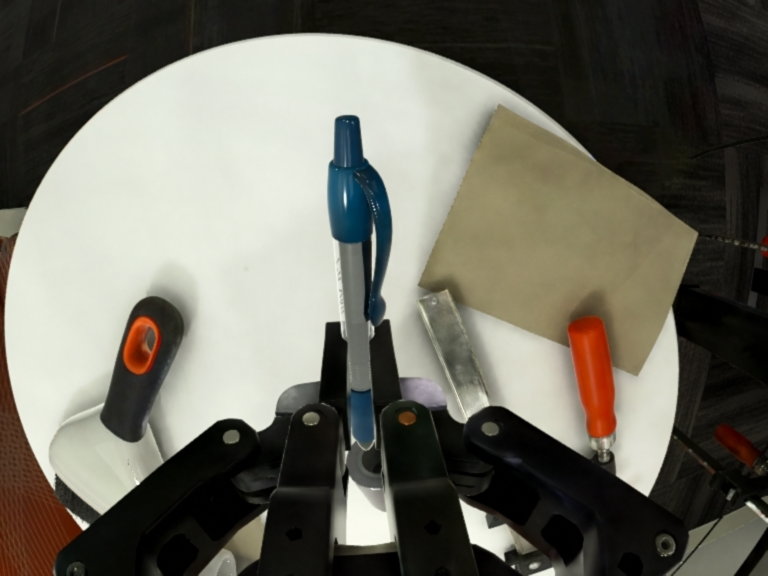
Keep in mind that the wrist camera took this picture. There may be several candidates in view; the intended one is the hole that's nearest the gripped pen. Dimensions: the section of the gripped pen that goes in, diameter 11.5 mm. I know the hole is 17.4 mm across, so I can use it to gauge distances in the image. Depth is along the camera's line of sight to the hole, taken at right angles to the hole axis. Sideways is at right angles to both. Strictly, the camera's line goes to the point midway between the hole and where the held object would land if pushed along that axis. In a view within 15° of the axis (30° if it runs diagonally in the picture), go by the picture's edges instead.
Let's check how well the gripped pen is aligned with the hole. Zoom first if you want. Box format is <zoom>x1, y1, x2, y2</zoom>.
<zoom>340, 380, 440, 480</zoom>
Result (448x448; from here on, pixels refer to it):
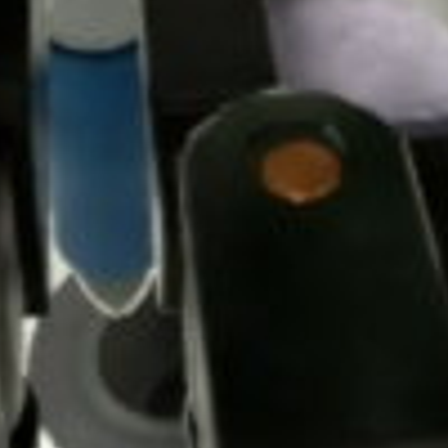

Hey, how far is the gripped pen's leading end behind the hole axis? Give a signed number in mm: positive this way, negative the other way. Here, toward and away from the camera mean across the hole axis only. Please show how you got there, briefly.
Leading end at (117, 298), hole at (176, 347)
Gap along the axis ≈ 8.1 mm
Pushed straight in, it lands at (137, 334)
Its miss has a component of 29.2 px away from the viewer
Scale that way ≈ 7.87 px/mm
Offset = 29.2 / 7.87 = 3.7 mm
So: 3.7

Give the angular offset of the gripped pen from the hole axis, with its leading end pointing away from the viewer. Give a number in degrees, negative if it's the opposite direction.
10

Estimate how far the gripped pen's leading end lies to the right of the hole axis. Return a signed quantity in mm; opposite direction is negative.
-2.9

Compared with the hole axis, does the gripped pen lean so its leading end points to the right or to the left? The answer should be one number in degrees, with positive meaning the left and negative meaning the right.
11

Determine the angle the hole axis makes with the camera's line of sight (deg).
31°

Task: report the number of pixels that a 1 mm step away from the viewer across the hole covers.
7.9

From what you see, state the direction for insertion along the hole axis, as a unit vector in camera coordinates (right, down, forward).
[0.23, 0.78, 0.58]

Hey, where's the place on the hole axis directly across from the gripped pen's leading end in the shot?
(157, 311)
